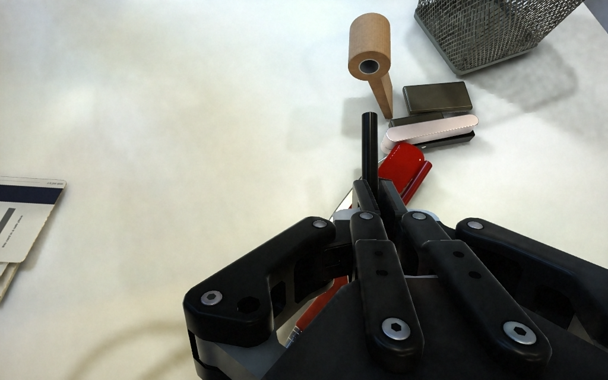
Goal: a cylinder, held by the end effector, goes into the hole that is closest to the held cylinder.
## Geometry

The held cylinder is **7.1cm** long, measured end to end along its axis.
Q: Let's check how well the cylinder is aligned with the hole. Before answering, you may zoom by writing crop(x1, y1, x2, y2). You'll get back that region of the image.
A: crop(270, 10, 460, 200)
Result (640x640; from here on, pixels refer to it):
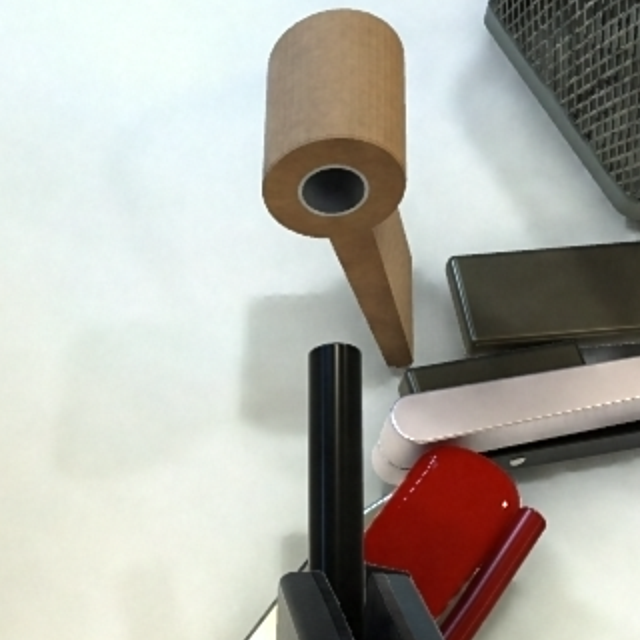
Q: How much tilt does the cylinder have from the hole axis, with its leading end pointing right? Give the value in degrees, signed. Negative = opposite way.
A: -1
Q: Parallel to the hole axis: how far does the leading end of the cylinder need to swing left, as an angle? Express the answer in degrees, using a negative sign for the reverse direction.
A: -1
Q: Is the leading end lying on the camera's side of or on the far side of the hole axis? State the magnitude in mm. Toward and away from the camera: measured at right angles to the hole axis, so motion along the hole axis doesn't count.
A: Far side, 6.5 mm
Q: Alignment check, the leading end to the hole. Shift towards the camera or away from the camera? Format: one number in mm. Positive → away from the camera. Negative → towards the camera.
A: -6.5
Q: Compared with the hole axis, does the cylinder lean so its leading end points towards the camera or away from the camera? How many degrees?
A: Towards, 12 degrees
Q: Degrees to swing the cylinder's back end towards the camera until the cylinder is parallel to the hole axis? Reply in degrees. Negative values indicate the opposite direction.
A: 12
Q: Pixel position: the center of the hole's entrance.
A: x=333, y=191
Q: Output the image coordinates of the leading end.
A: x=334, y=352
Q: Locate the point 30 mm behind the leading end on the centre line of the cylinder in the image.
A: x=336, y=532
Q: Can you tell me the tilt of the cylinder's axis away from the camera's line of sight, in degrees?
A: 67 degrees
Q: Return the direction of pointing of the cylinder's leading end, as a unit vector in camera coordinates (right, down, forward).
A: [0.03, -0.99, 0.17]
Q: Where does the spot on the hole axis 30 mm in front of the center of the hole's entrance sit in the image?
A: x=331, y=342
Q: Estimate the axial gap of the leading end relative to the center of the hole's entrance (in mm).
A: 27.4 mm
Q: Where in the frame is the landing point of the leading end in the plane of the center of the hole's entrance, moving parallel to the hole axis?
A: x=336, y=218
